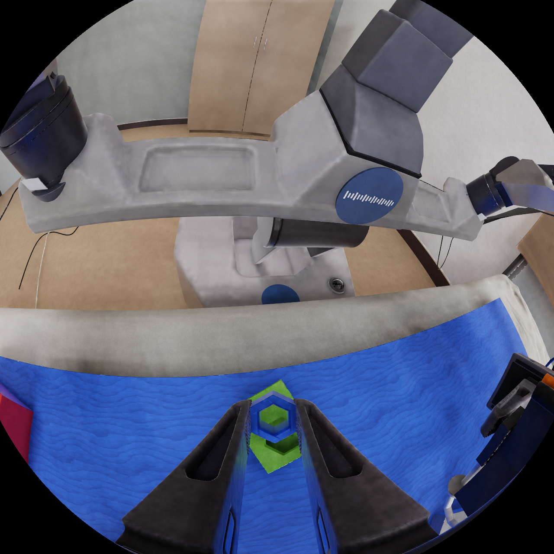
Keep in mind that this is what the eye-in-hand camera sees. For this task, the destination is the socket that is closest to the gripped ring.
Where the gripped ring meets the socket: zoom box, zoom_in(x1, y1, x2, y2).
zoom_in(220, 370, 350, 500)
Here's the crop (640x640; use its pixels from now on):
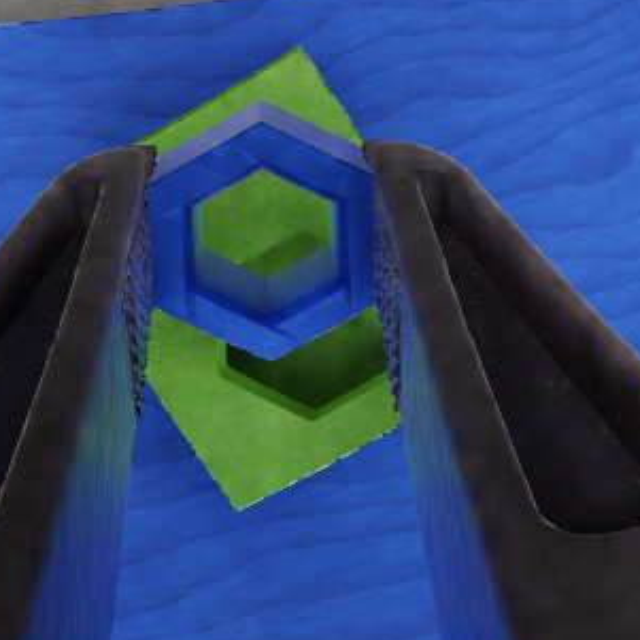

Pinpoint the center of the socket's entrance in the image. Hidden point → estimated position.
[307, 326]

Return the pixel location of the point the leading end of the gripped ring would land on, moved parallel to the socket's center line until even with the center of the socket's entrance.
[291, 202]

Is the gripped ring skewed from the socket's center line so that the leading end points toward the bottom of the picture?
No

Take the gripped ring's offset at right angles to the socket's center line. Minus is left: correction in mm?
2 mm

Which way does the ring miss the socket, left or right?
left

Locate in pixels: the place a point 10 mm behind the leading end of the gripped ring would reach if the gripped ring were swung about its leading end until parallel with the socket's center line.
[252, 214]

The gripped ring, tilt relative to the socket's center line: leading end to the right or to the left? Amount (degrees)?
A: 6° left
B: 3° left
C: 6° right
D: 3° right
A

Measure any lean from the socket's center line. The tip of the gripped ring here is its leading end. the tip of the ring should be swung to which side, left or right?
right

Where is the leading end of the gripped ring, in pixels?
[265, 210]

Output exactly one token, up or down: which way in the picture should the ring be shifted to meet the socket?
down

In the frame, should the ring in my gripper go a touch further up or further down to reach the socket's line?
down

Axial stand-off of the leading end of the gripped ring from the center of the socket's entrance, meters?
Can't tell exactly when looking along the axis: about 0.017 to 0.032 m. A side view would settle it.

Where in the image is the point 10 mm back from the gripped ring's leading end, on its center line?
[265, 239]

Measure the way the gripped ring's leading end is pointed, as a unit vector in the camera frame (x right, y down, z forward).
[-0.02, 0.35, 0.94]
